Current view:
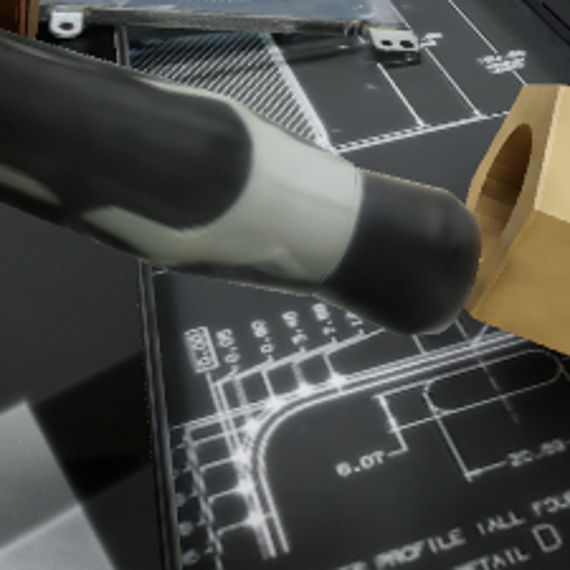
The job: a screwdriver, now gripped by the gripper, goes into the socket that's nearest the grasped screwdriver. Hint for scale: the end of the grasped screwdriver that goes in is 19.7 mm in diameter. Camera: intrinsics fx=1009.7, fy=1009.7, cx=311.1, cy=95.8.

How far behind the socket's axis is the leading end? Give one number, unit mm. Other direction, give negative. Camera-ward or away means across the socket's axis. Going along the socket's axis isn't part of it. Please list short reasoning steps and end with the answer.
Leading end at [452, 272], socket at [498, 192]
Gap along the axis ≈ 5.1 mm
Pushed straight in, it lands at [490, 287]
Its miss has a component of 25.4 px toward the viewer
Scale that way ≈ 2.03 px/mm
Offset = 25.4 / 2.03 = 12.5 mm
Final answer: -12.5
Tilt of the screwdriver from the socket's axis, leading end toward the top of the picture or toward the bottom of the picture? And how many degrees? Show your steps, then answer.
Leading end at [452, 272]
50 mm back along its center line: [62, 135]
If it were straight, that would be at [72, 124]
The difference has a component of 10.3 px toward the bottom of the picture
At about 8.52 px/mm, that's 10.3 / 8.52 = 1.2 mm
Its rear end leans asin(1.2 / 50) = 1° that way, so its leading end points toward the top of the picture
Final answer: 1° up
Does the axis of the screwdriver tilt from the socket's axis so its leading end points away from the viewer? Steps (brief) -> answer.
If it were straight, the screwdriver would be seen about 77° from end-on
It's seen about 69° from end-on
Its rear end leans 77 - 69 = 8° toward the viewer, so its leading end points away from the viewer
Final answer: yes
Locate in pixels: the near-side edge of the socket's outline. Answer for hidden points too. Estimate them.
[518, 196]
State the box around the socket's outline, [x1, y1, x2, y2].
[467, 122, 532, 263]
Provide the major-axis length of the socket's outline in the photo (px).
151
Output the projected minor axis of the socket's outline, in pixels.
38
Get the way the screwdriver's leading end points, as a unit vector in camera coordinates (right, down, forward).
[0.92, 0.35, 0.18]
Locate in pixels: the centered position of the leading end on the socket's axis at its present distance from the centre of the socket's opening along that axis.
[464, 179]
